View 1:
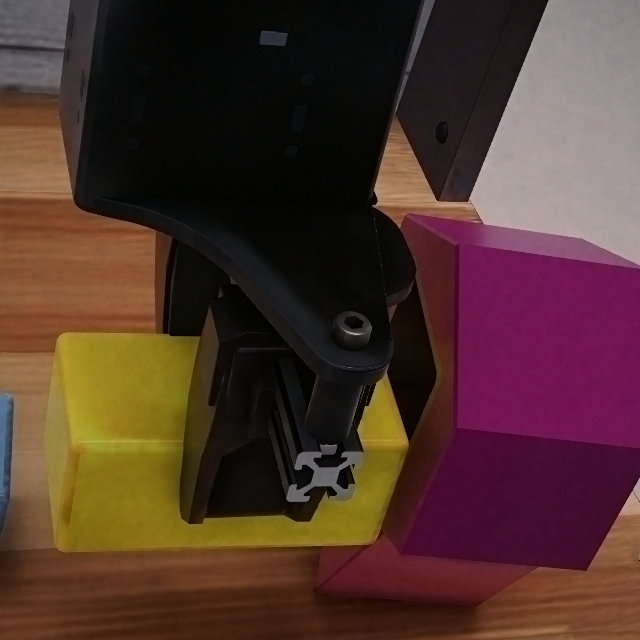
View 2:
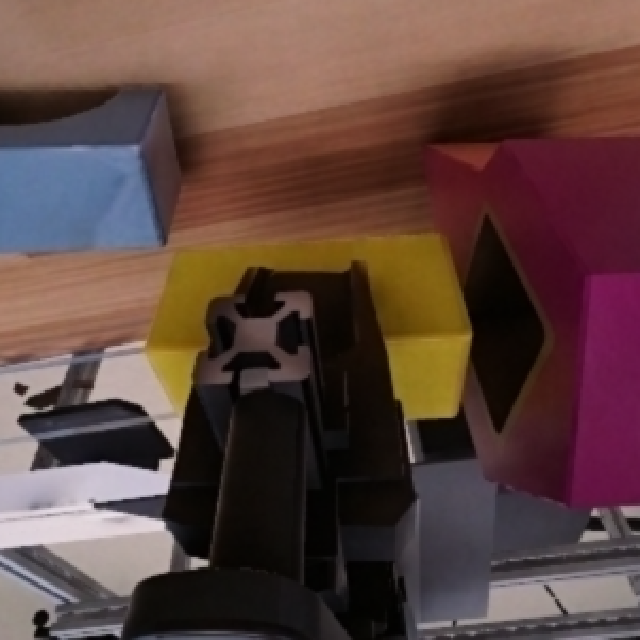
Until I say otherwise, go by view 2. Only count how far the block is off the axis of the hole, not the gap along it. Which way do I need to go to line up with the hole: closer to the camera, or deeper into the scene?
Closer to the camera.
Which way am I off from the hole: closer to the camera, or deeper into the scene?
Deeper into the scene.
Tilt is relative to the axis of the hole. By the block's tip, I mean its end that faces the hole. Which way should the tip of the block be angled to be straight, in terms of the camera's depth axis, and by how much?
Away from the camera, 6°
